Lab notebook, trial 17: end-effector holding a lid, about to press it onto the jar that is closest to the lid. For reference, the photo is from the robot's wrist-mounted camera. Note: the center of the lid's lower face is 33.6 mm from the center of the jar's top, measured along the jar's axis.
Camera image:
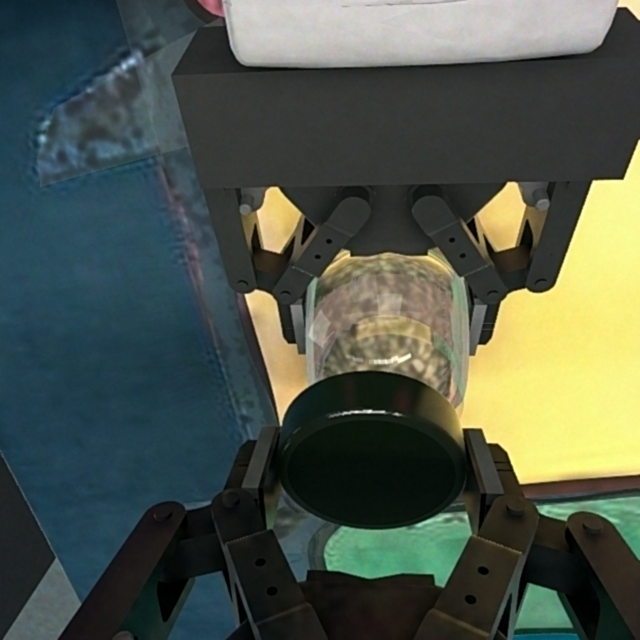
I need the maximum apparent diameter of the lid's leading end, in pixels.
180 px
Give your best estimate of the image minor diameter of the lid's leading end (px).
121 px
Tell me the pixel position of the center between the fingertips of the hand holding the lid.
(370, 449)
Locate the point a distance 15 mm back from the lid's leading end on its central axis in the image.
(370, 469)
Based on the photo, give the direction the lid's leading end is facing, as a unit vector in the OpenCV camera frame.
[0.08, -0.60, 0.80]
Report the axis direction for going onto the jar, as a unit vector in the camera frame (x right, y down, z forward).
[0.09, -0.41, 0.91]
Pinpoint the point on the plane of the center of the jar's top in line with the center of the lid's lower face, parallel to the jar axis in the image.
(370, 387)
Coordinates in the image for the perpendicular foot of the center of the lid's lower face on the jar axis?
(389, 434)
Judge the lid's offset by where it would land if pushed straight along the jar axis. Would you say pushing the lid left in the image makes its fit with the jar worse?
Yes
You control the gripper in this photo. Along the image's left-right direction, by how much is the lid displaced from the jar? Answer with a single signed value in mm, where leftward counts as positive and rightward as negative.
+7 mm
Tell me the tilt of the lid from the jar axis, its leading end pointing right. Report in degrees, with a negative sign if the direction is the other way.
0
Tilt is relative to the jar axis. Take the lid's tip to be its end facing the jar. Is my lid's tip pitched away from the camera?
No.
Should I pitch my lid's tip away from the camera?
Yes.
